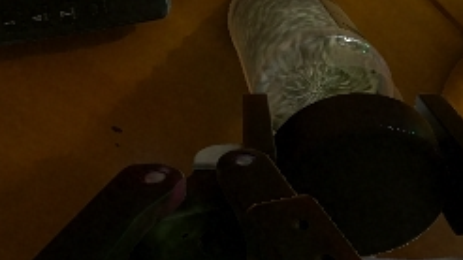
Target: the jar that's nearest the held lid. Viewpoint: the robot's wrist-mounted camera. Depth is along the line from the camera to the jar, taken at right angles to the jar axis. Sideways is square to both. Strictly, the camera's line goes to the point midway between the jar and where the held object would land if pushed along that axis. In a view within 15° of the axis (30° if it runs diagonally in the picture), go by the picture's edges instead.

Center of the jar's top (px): (326,103)
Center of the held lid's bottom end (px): (350,161)
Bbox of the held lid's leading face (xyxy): [266, 92, 436, 221]
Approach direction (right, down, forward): [-0.16, -0.38, 0.91]
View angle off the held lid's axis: 43.8°
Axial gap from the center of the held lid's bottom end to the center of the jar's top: 29.3 mm
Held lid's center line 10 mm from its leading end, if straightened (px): (363,185)
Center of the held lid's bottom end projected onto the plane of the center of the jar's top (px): (321,104)
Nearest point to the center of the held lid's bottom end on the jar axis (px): (355,159)
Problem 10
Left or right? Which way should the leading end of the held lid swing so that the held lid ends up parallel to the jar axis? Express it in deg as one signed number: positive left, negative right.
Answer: +10.1
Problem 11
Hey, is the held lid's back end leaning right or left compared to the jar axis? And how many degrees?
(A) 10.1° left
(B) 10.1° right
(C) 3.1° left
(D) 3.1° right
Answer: A
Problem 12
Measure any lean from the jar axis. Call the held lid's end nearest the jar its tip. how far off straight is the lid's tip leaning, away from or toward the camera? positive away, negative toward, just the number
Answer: -3.1°
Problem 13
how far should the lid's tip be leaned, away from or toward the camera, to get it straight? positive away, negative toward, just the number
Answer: +3.1°
